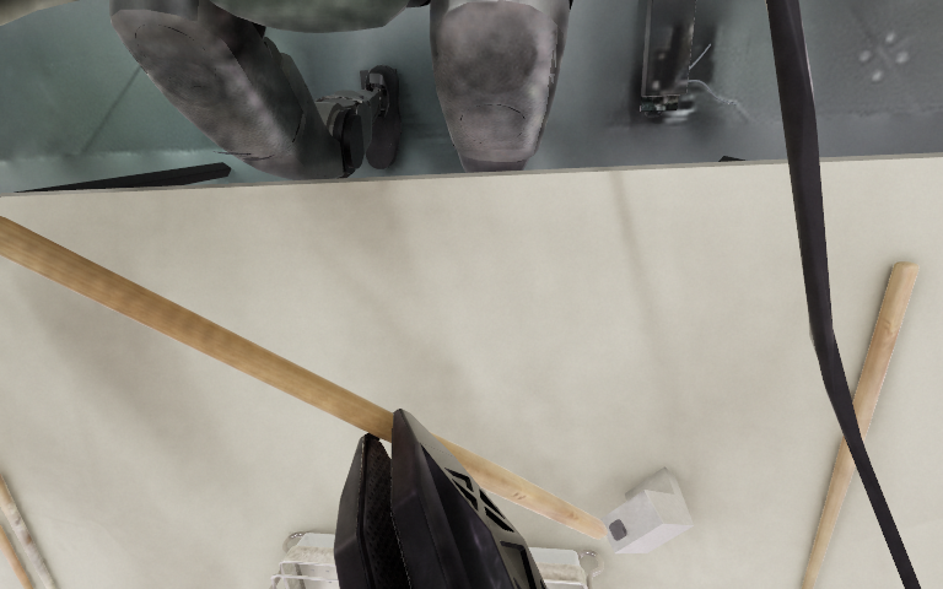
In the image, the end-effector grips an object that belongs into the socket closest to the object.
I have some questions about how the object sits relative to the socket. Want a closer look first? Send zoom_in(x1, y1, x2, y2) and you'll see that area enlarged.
zoom_in(540, 459, 670, 589)
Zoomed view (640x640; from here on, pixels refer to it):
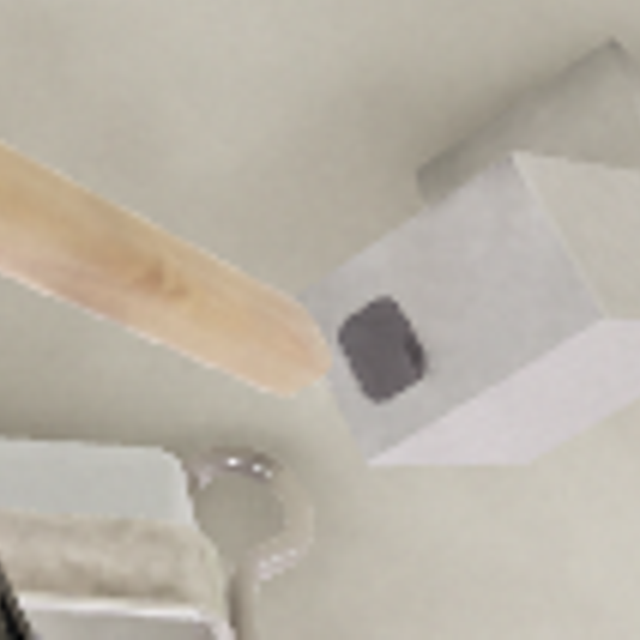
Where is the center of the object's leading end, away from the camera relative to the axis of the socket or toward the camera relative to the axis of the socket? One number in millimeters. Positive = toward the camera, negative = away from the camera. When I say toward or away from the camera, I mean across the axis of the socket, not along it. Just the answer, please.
0.7
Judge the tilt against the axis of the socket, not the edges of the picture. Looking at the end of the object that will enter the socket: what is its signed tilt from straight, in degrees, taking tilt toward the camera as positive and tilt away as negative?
-12°
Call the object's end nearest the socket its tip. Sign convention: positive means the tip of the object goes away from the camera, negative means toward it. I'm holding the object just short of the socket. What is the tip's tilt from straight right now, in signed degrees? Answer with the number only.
12
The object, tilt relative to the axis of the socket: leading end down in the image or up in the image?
down
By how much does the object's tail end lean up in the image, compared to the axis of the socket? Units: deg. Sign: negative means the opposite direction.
8
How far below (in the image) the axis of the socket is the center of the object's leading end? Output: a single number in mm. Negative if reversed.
0.5
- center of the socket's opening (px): (381, 349)
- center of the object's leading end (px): (294, 351)
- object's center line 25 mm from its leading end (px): (198, 304)
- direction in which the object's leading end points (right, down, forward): [0.54, 0.52, 0.67]
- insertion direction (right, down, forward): [0.71, 0.34, 0.62]
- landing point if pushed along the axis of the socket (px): (388, 355)
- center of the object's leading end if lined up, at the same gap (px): (287, 345)
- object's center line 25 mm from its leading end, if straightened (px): (148, 345)
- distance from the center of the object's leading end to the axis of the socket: 0.9 mm
